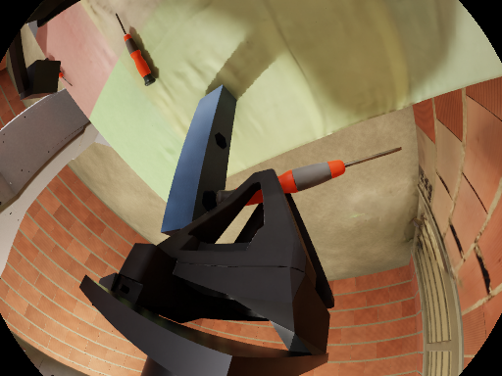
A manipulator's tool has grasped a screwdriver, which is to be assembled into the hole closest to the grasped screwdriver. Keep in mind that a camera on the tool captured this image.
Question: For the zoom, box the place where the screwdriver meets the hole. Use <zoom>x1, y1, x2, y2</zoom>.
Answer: <zoom>190, 150, 310, 270</zoom>
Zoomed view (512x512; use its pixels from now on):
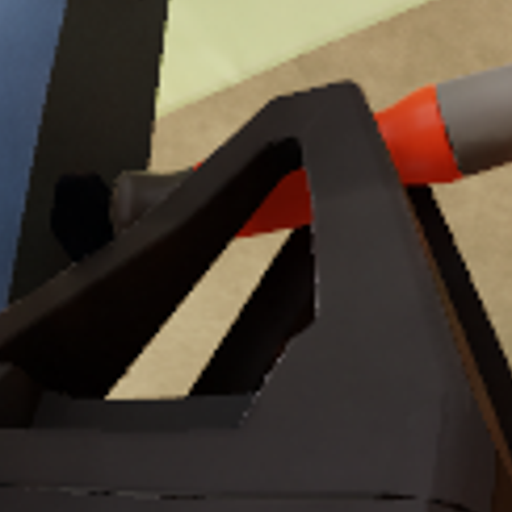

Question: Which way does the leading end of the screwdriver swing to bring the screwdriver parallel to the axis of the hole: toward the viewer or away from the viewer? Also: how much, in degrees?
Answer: Away, 12°

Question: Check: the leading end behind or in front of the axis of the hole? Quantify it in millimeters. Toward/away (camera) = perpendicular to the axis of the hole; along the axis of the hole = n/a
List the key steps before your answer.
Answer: Leading end at (129, 224), hole at (90, 221)
Gap along the axis ≈ 8.0 mm
Pushed straight in, it lands at (94, 234)
Its miss has a component of 0.2 px away from the viewer
Scale that way ≈ 3.95 px/mm
Offset = 0.2 / 3.95 = 0.1 mm
Answer: Behind, 0.1 mm

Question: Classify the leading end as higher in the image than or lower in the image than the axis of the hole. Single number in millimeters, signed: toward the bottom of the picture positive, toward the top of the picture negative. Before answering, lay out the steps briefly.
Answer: Leading end at (129, 224), hole at (90, 221)
Gap along the axis ≈ 8.0 mm
Pushed straight in, it lands at (94, 234)
Its miss has a component of 13.6 px toward the bottom of the picture
Scale that way ≈ 5.9 px/mm
Offset = 13.6 / 5.9 = 2.3 mm
Answer: +2.3

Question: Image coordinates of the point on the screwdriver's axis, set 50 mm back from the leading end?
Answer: (428, 137)

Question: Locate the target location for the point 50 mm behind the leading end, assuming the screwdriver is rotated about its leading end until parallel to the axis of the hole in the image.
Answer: (413, 142)

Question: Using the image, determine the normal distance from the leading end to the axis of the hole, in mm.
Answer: 2.3 mm
